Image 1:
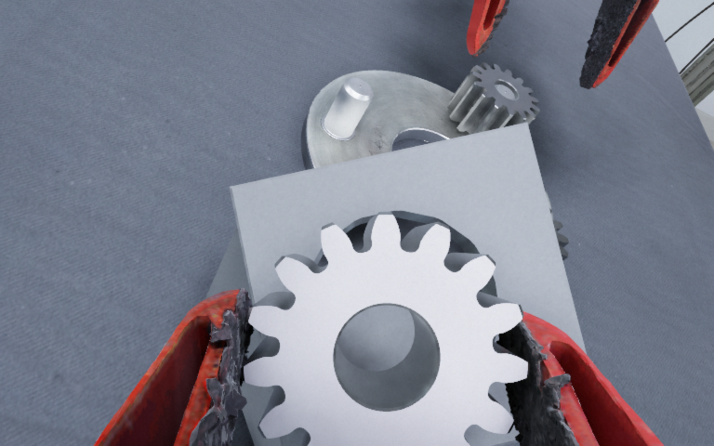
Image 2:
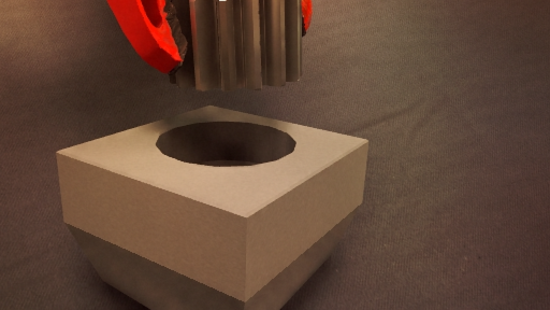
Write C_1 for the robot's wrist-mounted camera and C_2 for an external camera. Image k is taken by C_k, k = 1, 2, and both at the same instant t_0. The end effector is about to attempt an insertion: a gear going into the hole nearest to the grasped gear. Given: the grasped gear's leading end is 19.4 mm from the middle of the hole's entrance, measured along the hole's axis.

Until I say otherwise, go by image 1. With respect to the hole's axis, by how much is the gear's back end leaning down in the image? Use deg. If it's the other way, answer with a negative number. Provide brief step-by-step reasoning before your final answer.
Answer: Leading end at (375, 330)
20 mm back along its center line: (383, 350)
If it were straight, that would be at (379, 343)
The difference has a component of 7.6 px down in the image
At about 6.57 px/mm, that's 7.6 / 6.57 = 1.2 mm
Its back end leans asin(1.2 / 20) = 3° that way, so its leading end points up in the image
So: 3

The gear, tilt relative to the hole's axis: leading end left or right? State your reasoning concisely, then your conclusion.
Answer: Leading end at (375, 330)
20 mm back along its center line: (383, 350)
If it were straight, that would be at (379, 343)
The difference has a component of 4.5 px right
At about 6.46 px/mm, that's 4.5 / 6.46 = 0.7 mm
Its back end leans asin(0.7 / 20) = 2° that way, so its leading end points left
So: left

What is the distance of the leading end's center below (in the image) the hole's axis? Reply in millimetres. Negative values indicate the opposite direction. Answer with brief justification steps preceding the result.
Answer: Leading end at (375, 330), hole at (399, 310)
Gap along the axis ≈ 19.4 mm
Pushed straight in, it lands at (372, 322)
Its miss has a component of 12.6 px down in the image
Scale that way ≈ 4.5 px/mm
Offset = 12.6 / 4.5 = 2.8 mm
So: 2.8
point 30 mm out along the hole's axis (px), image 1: (413, 320)
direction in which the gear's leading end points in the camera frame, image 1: [-0.04, 0.04, 1.00]
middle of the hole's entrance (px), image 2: (226, 141)
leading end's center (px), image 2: (236, 78)
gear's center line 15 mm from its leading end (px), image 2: (234, 30)
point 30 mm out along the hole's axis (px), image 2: (227, 47)
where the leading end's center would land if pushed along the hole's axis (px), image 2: (235, 135)

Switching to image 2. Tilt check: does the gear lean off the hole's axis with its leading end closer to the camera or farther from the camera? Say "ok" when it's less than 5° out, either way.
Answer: ok

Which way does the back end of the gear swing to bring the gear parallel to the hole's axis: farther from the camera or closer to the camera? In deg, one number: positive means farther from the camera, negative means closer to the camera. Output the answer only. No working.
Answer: -1
